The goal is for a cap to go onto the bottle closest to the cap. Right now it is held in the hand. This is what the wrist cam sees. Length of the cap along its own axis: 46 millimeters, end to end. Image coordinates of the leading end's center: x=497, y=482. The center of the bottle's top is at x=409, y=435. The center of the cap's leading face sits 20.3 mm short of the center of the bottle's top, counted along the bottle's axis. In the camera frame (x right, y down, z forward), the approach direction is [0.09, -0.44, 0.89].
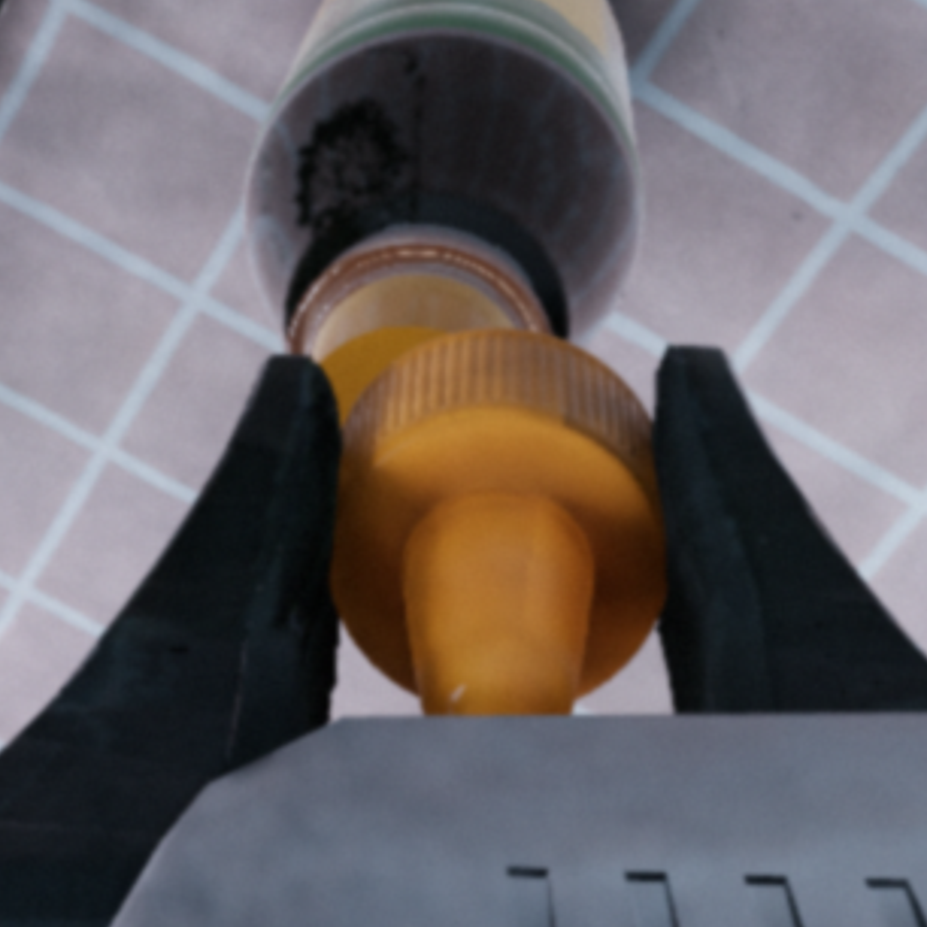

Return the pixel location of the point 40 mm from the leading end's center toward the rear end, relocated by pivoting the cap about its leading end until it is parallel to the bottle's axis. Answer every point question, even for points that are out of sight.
x=485, y=719
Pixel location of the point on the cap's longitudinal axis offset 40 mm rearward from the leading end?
x=494, y=687
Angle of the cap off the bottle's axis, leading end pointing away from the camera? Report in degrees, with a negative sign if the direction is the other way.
4
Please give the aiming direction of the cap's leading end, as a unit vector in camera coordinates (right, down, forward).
[0.08, -0.37, 0.92]
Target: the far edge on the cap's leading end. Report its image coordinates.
x=481, y=628
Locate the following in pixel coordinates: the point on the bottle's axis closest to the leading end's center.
x=396, y=526
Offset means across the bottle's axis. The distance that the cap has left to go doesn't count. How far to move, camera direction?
5.9 mm away from the camera.
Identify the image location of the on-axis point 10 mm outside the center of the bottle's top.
x=403, y=478
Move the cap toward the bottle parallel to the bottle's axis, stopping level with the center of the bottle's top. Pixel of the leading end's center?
x=502, y=394
